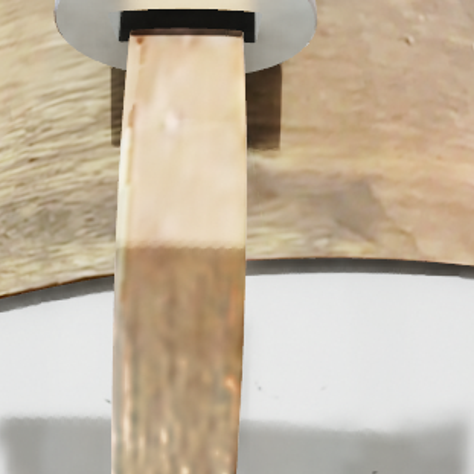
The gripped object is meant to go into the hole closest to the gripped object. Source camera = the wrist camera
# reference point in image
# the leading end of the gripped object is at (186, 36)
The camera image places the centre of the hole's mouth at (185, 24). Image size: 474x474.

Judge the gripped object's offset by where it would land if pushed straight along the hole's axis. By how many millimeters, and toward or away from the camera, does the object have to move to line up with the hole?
3.6 mm toward the camera.

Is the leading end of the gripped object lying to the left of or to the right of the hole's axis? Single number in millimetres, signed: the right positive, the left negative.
0.3

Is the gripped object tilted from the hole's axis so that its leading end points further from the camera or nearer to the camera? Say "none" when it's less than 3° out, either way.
further

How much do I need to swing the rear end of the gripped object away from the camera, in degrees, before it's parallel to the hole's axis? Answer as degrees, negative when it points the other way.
8
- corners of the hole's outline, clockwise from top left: (106, 12), (262, 12), (256, 43), (117, 42)
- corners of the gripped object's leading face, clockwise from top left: (129, 29), (243, 29), (240, 46), (133, 45)
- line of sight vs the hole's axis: 54°

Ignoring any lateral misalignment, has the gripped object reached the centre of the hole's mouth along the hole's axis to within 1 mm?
yes
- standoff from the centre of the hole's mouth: 0.4 mm
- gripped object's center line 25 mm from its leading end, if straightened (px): (183, 142)
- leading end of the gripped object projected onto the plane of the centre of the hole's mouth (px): (186, 34)
